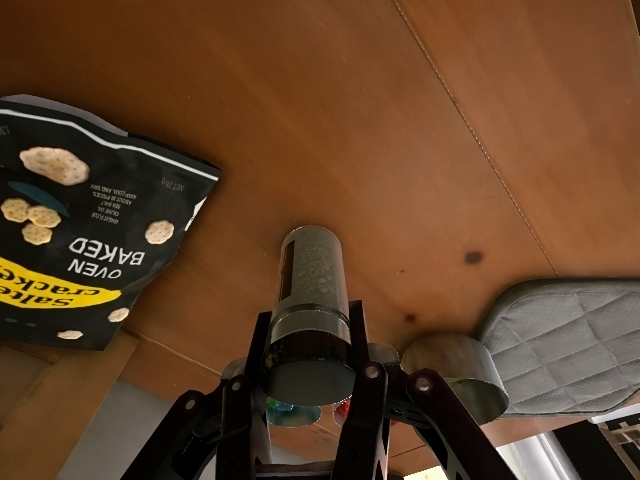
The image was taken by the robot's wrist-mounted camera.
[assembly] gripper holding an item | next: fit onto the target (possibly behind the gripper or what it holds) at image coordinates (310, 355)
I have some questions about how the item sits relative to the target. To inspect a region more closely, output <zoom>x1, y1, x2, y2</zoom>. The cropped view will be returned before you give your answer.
<zoom>260, 300, 400, 440</zoom>
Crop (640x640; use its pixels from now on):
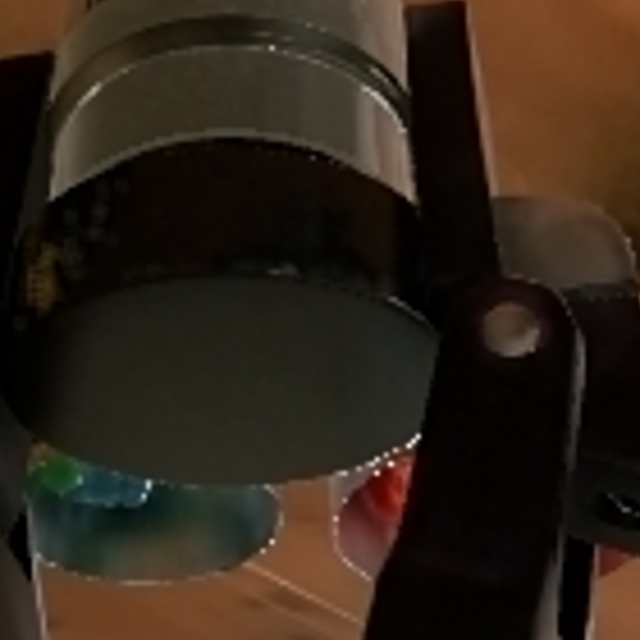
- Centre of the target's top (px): (231, 252)
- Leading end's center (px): (230, 272)
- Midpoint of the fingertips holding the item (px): (245, 73)
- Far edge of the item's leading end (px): (229, 376)
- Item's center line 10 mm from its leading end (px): (229, 368)
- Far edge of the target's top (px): (230, 357)
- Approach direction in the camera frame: [-0.01, -0.57, 0.82]
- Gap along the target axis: 4 mm
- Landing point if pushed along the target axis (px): (231, 236)
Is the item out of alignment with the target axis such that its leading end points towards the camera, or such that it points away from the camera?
Towards
